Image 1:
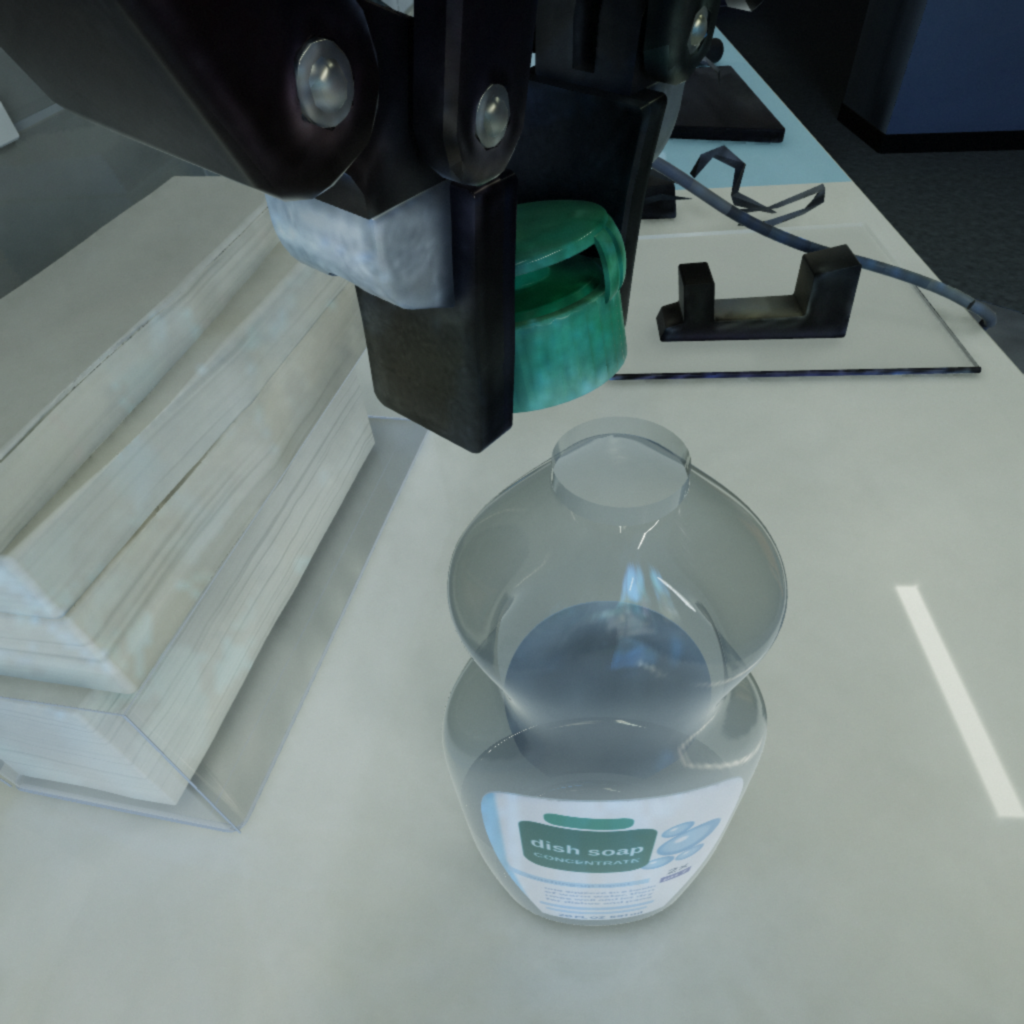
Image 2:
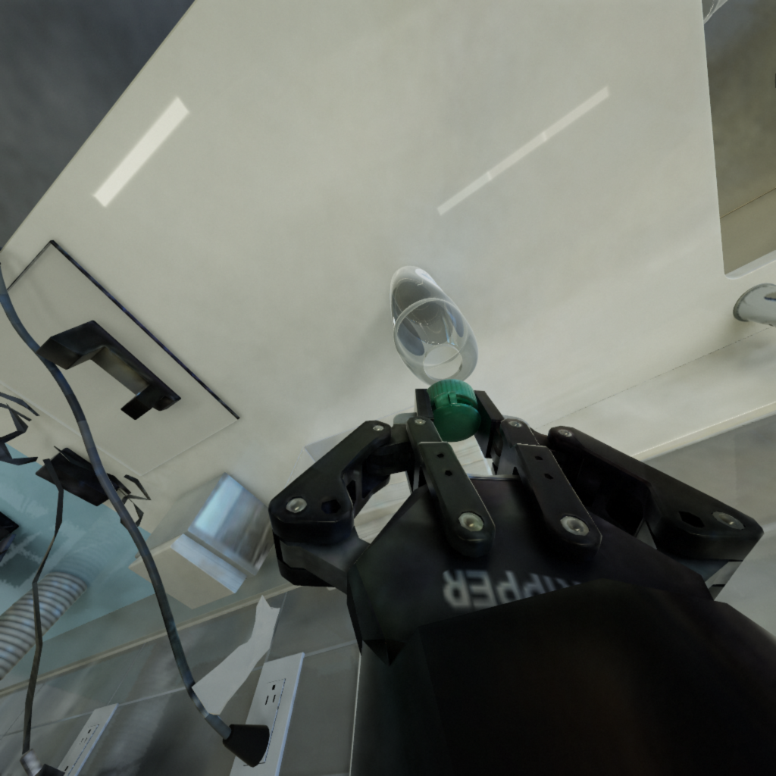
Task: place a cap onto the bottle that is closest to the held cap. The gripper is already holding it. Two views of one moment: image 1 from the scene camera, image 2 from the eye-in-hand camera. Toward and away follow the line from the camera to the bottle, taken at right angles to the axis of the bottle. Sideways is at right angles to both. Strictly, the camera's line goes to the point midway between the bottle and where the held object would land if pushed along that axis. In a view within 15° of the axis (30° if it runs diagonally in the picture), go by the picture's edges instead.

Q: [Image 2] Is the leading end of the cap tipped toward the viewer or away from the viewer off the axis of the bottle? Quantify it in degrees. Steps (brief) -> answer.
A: If it were straight, the cap would be seen about 32° from end-on
It's seen about 42° from end-on
Its tail end leans 42 - 32 = 10° away from the viewer, so its leading end points toward the viewer
Answer: 10° toward
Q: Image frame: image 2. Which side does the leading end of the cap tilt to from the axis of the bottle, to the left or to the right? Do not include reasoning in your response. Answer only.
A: right
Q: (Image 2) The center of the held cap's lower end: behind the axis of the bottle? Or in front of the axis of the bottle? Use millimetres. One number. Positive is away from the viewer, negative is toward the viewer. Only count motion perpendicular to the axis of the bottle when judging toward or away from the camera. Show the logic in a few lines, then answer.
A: Image 2: leading end at [448, 398], bottle at [442, 361]
Image 1: leading end at [534, 365], bottle at [619, 477]
Let g be the gap along the axis, d the offset away from image 2's camera, and s the offset to the right in image 2
s ≈ -3.4 mm
In image 2 it looks 21.6 mm out along the axis: 0.42 g + 0.91 d + 0.02 s = 21.6
In image 1 it looks 17.1 mm out along the axis: 0.74 g + 0.06 d - 0.67 s = 17.1
Solving: g = 18.8 mm, d = 15.1 mm
Answer: 15.1
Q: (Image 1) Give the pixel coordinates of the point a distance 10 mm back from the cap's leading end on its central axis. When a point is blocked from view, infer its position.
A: [521, 305]
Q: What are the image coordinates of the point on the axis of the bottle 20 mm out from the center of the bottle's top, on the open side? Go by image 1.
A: [626, 379]
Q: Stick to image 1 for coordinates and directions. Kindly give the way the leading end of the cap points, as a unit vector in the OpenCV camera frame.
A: [0.21, 0.77, 0.61]
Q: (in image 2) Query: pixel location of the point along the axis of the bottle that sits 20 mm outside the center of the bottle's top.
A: [447, 376]
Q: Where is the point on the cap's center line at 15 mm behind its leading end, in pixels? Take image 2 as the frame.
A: [452, 417]
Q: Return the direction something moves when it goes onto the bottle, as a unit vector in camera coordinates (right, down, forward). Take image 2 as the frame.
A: [0.02, -0.48, 0.88]
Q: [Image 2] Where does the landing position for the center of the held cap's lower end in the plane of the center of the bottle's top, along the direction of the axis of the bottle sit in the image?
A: [443, 383]
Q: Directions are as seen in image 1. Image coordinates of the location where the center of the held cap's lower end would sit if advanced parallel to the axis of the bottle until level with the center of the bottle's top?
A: [538, 454]
